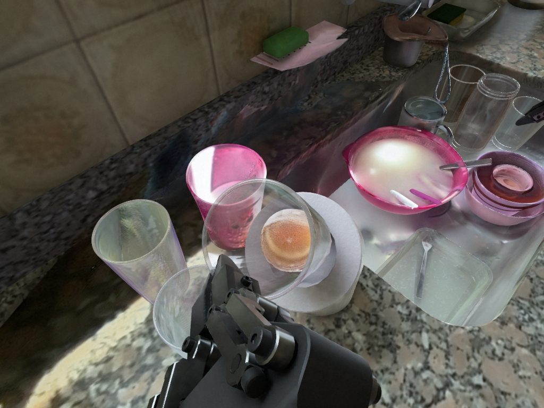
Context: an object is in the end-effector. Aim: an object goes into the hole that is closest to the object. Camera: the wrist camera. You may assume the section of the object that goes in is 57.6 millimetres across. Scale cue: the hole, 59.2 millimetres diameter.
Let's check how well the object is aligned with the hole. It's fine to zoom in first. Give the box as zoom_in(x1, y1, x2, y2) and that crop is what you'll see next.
zoom_in(220, 190, 390, 360)
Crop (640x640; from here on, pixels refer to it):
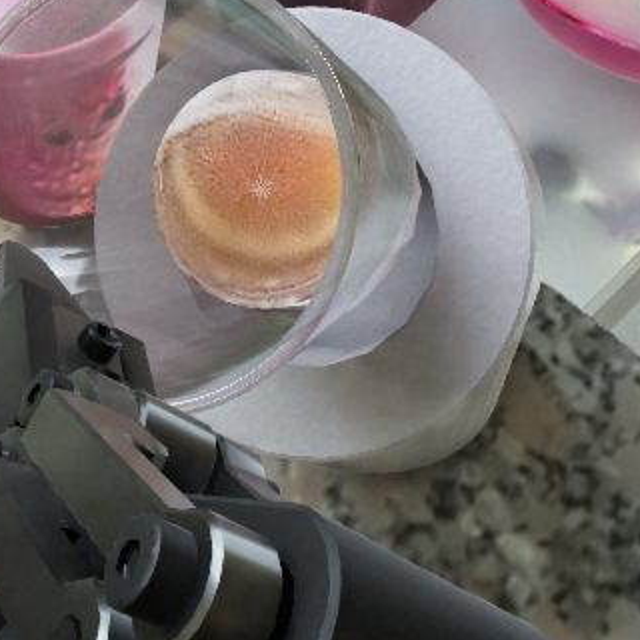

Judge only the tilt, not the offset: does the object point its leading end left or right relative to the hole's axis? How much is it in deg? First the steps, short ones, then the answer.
Leading end at (303, 189)
50 mm back along its center line: (226, 186)
If it were straight, that would be at (238, 182)
The difference has a component of 11.8 px left
At about 5.59 px/mm, that's 11.8 / 5.59 = 2.1 mm
Its rear end leans asin(2.1 / 50) = 2° that way, so its leading end points right
Final answer: 2 degrees right

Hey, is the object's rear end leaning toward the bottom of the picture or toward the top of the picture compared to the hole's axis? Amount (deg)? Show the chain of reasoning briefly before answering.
Leading end at (303, 189)
50 mm back along its center line: (226, 186)
If it were straight, that would be at (238, 182)
The difference has a component of 3.4 px toward the bottom of the picture
At about 5.84 px/mm, that's 3.4 / 5.84 = 0.6 mm
Its rear end leans asin(0.6 / 50) = 1° that way, so its leading end points toward the top of the picture
Final answer: 1 degree down

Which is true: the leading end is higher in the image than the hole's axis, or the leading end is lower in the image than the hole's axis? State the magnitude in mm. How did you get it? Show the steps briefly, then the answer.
Leading end at (303, 189), hole at (302, 228)
Gap along the axis ≈ 12.7 mm
Pushed straight in, it lands at (315, 191)
Its miss has a component of 37.7 px toward the top of the picture
Scale that way ≈ 4.61 px/mm
Offset = 37.7 / 4.61 = 8.2 mm
Final answer: 8.2 mm higher

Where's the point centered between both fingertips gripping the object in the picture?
(8, 256)

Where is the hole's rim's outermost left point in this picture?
(174, 228)

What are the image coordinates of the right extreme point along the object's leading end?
(422, 188)
